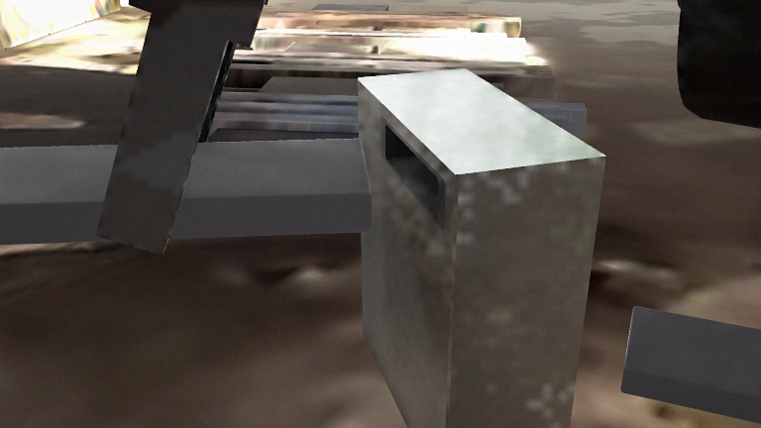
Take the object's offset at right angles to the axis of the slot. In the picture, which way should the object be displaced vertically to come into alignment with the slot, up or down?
Up
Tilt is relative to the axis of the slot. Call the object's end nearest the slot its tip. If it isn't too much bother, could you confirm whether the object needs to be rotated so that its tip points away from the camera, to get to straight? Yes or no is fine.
Yes
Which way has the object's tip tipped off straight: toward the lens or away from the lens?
Toward the lens, by 11°.
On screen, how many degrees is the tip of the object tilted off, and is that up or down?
5°, down
